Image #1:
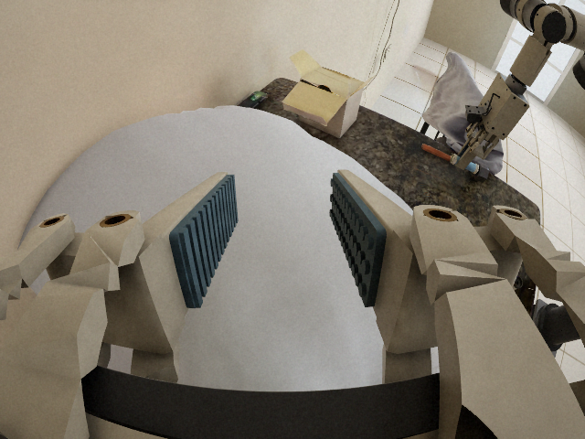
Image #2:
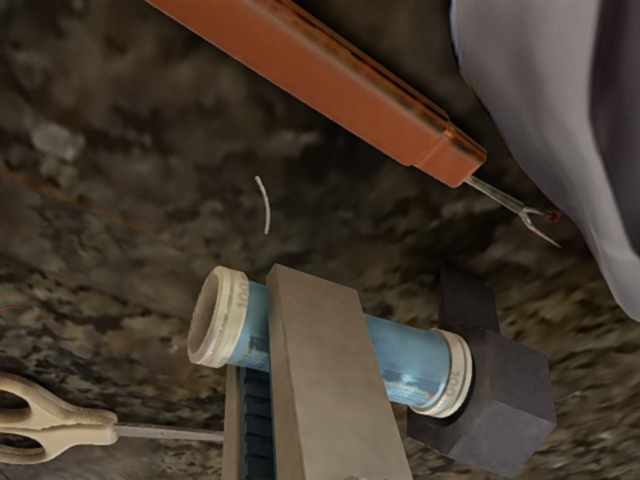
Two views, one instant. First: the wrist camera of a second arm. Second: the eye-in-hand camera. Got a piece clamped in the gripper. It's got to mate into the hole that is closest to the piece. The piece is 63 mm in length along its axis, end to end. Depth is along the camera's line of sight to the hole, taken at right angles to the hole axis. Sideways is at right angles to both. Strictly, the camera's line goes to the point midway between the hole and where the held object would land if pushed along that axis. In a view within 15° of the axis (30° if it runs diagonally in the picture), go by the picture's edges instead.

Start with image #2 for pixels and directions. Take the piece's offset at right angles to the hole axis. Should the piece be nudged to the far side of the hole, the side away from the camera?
Yes
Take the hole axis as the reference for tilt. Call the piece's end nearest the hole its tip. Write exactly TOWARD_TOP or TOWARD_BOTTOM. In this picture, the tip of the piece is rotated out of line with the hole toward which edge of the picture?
TOWARD_TOP
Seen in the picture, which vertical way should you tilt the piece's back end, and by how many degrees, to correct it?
Up, 6°
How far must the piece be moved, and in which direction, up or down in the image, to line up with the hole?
2.1 mm down
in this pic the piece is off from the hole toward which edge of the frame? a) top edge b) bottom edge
a
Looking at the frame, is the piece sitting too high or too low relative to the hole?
Too high
